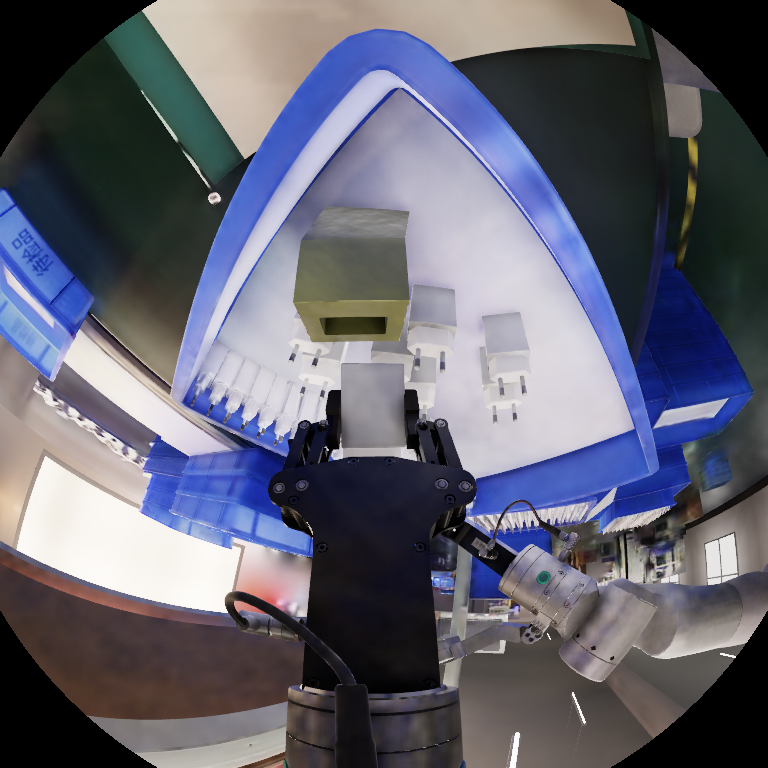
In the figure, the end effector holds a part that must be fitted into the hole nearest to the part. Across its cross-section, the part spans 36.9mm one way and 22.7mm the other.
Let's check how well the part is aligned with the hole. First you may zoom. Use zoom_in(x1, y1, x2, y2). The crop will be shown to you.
zoom_in(280, 280, 480, 480)
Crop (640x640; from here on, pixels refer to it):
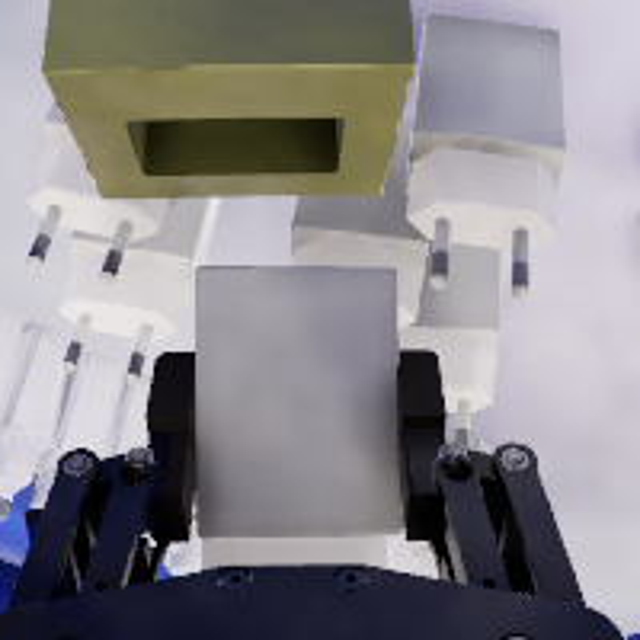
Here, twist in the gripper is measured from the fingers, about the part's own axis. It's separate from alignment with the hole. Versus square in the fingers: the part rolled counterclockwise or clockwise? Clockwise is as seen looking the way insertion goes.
clockwise
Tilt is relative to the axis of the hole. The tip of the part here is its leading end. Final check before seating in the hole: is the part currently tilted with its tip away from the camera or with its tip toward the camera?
It is tilted with its tip 7.1° toward the camera.
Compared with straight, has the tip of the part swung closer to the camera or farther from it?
closer
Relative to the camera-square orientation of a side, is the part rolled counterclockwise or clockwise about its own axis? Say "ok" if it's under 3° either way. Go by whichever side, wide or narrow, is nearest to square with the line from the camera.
clockwise
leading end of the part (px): (291, 275)
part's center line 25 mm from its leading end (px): (293, 406)
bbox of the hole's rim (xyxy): [124, 117, 345, 176]
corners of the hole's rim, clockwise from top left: (124, 120), (345, 117), (337, 173), (143, 176)
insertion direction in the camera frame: [-0.02, -0.97, 0.23]
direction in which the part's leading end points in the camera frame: [-0.01, -0.99, 0.11]
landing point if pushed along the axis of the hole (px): (290, 146)
